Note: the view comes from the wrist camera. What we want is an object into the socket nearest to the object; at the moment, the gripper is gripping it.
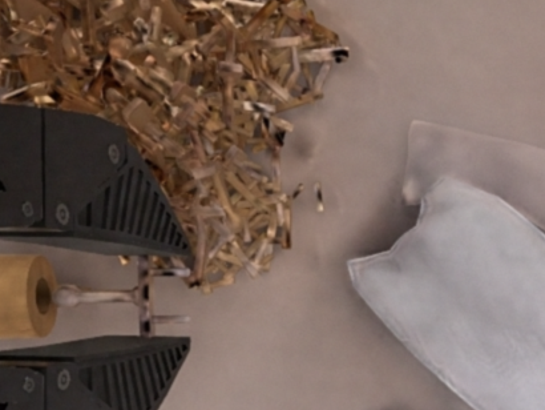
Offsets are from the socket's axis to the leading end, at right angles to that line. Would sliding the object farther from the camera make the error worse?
Yes
